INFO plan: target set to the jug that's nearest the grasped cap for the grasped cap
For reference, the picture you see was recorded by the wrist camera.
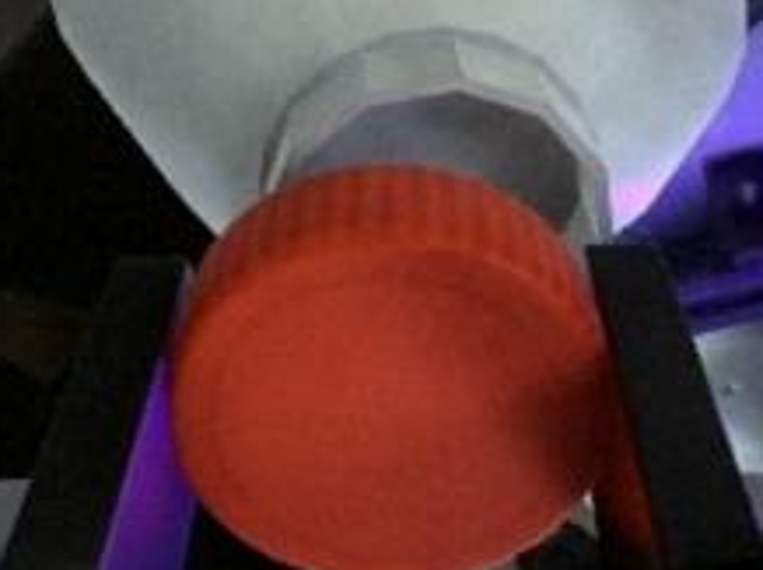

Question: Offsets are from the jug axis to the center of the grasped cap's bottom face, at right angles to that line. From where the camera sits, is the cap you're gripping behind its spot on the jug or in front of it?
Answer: Behind

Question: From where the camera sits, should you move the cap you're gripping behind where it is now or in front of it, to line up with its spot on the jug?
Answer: In front

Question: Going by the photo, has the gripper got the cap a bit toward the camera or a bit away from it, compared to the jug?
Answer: A bit away from the camera, 8 mm.

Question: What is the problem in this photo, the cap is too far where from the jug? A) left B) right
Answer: A

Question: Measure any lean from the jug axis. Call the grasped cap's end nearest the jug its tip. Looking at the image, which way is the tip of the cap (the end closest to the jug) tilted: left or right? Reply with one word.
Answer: right

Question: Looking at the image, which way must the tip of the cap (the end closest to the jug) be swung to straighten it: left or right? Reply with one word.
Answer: left
